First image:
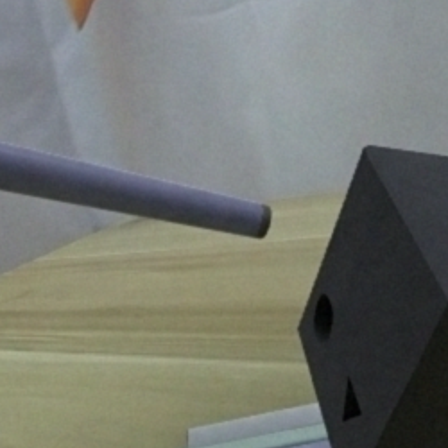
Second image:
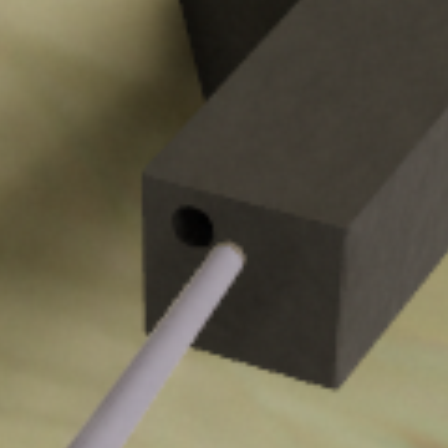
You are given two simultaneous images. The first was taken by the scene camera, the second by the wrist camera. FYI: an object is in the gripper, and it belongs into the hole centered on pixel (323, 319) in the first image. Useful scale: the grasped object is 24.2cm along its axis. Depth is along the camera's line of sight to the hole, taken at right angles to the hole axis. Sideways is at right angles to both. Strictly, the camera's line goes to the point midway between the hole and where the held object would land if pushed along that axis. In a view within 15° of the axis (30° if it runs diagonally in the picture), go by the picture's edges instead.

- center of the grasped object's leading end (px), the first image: (266, 222)
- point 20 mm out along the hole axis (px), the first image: (154, 310)
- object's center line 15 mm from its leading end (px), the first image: (134, 194)
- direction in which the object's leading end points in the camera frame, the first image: [0.92, 0.21, 0.33]
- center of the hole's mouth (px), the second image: (192, 227)
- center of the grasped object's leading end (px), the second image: (229, 254)
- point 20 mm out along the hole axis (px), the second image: (112, 318)
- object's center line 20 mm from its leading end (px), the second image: (163, 350)
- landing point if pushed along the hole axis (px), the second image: (264, 214)
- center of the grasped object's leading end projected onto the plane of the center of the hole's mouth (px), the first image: (337, 229)
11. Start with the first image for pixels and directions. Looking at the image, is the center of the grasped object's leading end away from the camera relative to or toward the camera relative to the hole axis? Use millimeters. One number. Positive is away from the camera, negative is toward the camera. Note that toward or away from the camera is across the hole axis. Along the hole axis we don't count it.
-2.7
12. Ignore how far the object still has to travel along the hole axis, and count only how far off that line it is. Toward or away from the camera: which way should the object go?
Away from the camera
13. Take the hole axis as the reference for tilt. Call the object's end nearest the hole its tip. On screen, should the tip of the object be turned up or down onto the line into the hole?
up
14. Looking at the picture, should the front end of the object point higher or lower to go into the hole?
higher
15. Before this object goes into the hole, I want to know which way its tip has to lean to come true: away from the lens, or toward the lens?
Toward the lens
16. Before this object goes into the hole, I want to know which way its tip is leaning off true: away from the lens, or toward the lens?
Away from the lens
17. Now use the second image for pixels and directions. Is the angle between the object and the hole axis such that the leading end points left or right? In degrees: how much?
4° left
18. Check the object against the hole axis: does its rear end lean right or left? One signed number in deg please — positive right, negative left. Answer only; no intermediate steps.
+4
